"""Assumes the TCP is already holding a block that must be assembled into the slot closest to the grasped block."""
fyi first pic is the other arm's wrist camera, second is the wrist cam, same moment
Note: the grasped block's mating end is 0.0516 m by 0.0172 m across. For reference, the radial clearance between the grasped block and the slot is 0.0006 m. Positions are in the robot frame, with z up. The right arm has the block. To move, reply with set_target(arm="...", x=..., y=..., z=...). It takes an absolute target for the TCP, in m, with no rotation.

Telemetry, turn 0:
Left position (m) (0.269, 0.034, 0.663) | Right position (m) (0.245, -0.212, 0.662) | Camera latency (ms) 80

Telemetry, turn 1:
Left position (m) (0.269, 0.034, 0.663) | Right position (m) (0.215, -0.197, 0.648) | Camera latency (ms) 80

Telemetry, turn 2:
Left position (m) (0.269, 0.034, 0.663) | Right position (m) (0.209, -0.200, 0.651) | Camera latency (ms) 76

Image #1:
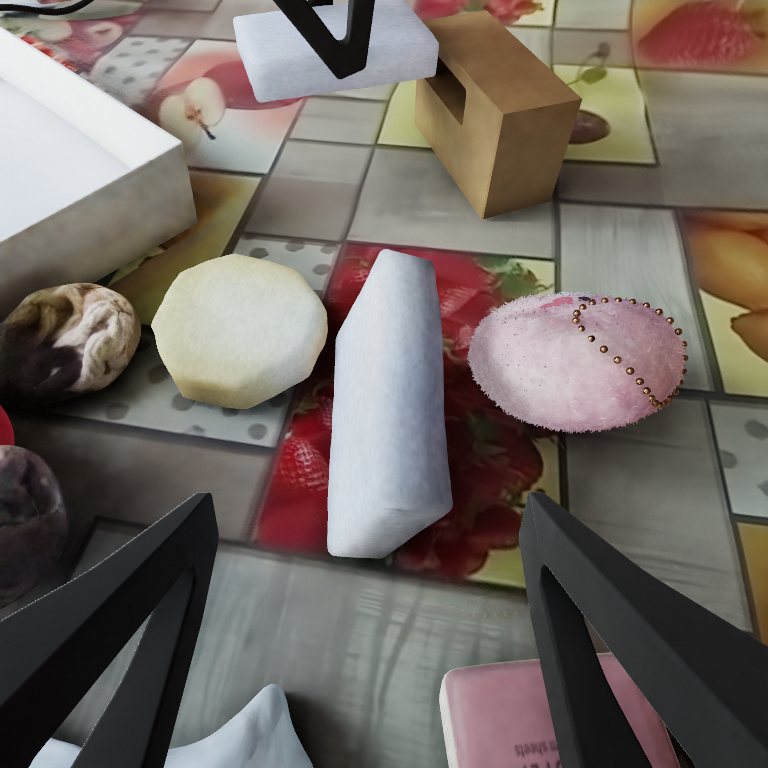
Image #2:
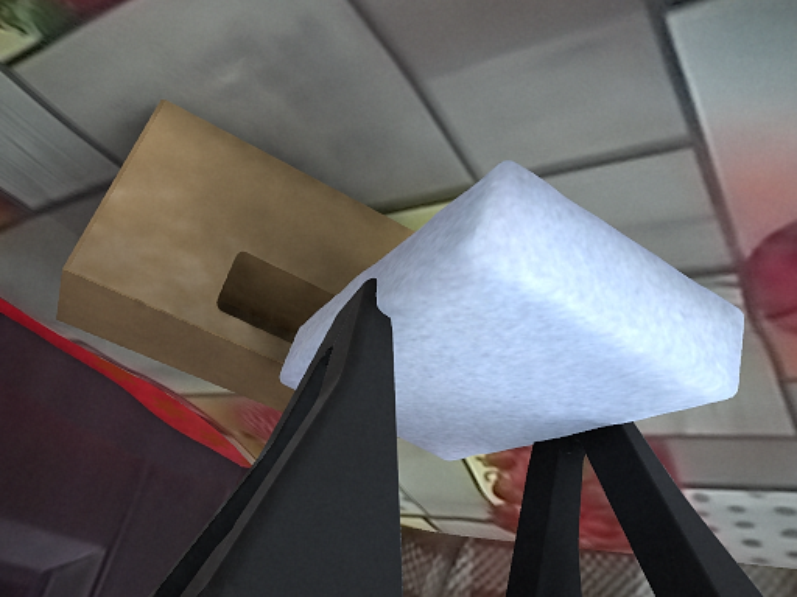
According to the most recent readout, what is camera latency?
76 ms
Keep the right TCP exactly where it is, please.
set_target(arm="right", x=0.209, y=-0.200, z=0.651)
